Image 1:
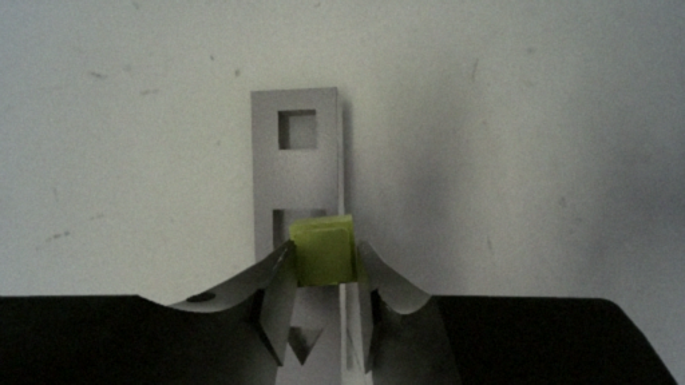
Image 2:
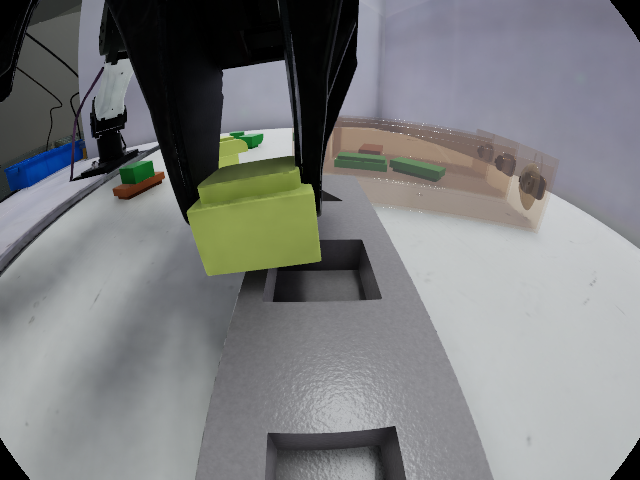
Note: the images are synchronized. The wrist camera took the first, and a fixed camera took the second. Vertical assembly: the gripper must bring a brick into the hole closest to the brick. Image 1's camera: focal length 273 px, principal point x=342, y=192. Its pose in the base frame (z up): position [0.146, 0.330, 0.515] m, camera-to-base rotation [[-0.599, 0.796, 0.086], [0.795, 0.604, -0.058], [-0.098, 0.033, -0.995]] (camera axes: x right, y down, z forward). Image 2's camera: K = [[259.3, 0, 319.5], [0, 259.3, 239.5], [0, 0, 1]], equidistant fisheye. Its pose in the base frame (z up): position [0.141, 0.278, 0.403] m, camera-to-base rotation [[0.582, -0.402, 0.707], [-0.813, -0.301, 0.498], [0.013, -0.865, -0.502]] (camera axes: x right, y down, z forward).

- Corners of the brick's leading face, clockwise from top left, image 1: x=295, y=219, x=351, y=214, x=356, y=269, x=300, y=274

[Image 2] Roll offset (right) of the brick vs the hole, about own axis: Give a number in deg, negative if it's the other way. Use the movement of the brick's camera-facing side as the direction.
+4

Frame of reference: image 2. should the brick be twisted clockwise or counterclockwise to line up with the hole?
clockwise
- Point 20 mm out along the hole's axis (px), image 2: x=321, y=207
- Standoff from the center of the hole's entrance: 7.0 mm
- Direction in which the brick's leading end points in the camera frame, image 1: [-0.01, -0.08, 1.00]

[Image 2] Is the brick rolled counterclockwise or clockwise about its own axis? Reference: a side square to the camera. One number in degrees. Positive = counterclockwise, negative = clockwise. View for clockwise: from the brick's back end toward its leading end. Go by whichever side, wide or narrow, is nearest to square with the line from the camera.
-10
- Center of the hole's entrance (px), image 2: x=320, y=265
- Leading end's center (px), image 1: x=325, y=244

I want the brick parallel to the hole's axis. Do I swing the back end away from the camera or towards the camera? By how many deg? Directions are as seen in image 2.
3 degrees towards

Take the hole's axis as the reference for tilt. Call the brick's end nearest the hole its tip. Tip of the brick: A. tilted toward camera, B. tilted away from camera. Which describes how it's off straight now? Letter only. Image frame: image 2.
A
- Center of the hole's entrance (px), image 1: x=299, y=236
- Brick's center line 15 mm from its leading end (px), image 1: x=324, y=252
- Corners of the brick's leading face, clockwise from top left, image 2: x=228, y=228, x=311, y=216, x=321, y=261, x=206, y=276

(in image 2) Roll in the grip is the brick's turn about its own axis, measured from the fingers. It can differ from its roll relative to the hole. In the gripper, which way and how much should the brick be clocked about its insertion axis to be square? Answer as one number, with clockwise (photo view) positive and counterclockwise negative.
5°

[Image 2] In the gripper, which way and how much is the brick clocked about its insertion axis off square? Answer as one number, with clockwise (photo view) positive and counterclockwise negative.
-5°
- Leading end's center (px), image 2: x=266, y=242

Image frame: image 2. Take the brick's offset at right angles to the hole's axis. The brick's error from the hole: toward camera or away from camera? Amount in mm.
Away from camera, 4.5 mm.

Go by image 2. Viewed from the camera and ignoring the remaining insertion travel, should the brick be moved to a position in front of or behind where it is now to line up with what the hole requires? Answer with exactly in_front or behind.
in_front
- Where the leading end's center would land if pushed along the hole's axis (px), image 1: x=327, y=241
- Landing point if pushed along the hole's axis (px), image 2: x=268, y=260

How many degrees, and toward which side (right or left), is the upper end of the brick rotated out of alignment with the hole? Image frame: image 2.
6° to the left

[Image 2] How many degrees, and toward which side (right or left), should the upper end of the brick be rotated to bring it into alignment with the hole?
6° to the right

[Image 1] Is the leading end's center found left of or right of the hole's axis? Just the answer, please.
Right
